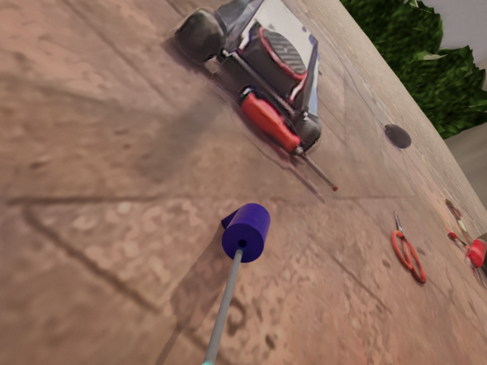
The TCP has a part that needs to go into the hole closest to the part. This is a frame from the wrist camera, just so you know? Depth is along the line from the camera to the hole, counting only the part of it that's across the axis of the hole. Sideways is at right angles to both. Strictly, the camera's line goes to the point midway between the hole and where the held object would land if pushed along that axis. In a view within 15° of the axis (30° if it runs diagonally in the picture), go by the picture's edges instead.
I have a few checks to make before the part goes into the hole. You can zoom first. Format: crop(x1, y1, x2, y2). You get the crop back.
crop(180, 220, 280, 320)
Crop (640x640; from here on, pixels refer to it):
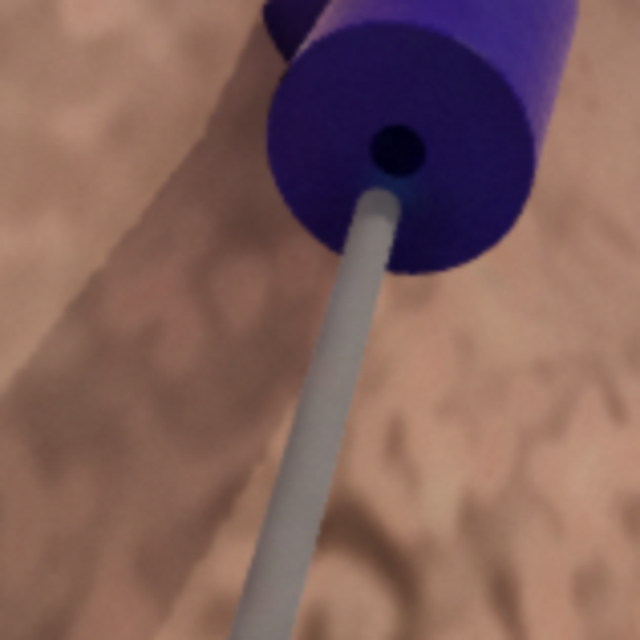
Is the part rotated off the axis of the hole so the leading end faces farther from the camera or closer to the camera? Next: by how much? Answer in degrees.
4° closer
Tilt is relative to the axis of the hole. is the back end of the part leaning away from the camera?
yes
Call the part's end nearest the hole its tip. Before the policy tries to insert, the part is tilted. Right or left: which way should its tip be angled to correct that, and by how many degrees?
Right, 5 degrees
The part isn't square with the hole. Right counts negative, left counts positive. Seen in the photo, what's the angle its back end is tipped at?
-5°
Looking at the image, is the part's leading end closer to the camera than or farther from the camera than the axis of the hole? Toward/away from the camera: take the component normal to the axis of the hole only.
Farther
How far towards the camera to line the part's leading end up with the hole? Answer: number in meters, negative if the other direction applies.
0.006
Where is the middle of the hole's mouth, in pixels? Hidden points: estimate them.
[397, 151]
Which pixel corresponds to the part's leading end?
[379, 206]
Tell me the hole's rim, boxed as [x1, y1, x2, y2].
[370, 124, 425, 177]
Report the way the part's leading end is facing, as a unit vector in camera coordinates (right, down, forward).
[0.14, -0.31, 0.94]
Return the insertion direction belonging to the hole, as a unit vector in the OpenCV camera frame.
[0.19, -0.22, 0.96]
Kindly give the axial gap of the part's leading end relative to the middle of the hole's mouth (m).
0.003
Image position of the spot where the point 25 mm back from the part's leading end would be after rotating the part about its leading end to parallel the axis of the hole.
[331, 314]
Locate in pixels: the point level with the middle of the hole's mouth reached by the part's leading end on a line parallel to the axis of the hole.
[383, 196]
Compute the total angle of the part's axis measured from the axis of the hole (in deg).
6
